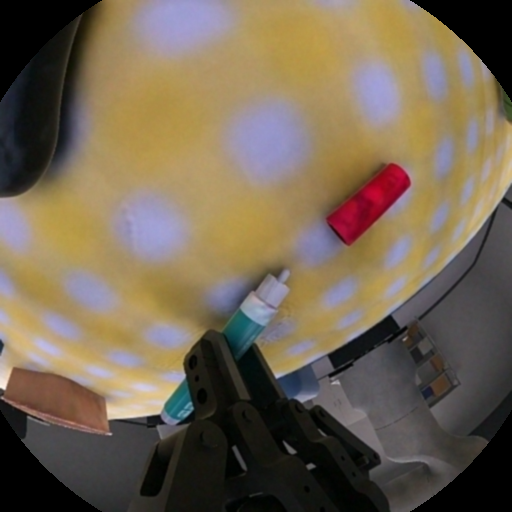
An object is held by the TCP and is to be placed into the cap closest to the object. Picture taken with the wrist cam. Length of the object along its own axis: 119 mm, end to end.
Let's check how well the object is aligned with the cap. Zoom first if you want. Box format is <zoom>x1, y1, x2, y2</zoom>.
<zoom>200, 190, 360, 350</zoom>
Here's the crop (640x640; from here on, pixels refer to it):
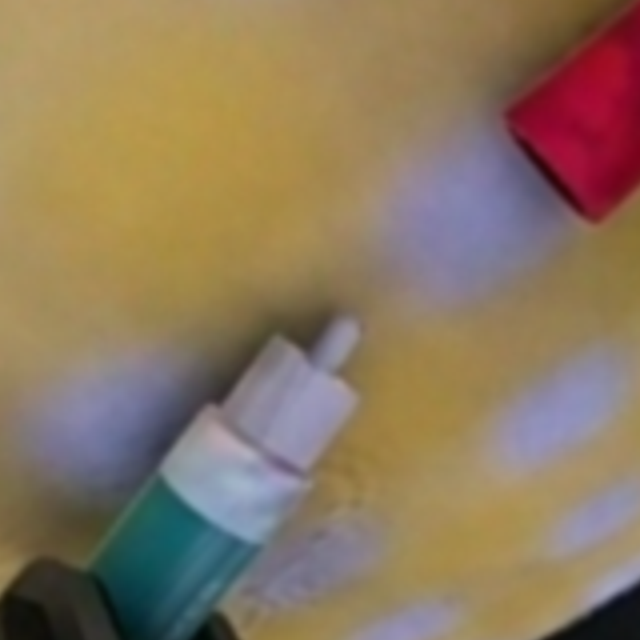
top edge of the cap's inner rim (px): [506, 123]
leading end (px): [356, 315]
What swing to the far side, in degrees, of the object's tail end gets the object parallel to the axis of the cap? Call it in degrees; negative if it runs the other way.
+13
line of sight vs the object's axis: 88°
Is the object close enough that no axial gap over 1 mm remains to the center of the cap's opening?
no
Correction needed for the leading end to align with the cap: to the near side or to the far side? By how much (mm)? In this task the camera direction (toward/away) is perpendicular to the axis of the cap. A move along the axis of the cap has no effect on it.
Can't tell exactly from this view: probably between 18.0 mm to the near side and 4.0 mm to the far side. I'd look again from closer, or from another side.
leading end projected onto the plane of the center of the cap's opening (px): [537, 159]
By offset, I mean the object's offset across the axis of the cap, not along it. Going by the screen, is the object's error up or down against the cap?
The error is up on the screen.
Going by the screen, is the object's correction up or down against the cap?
The correction is down on the screen.
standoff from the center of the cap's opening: 27.0 mm
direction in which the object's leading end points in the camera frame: [0.59, -0.81, -0.01]
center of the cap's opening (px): [547, 171]
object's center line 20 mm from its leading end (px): [253, 455]
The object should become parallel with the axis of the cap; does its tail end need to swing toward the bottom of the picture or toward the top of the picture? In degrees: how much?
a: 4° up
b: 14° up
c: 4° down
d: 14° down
b
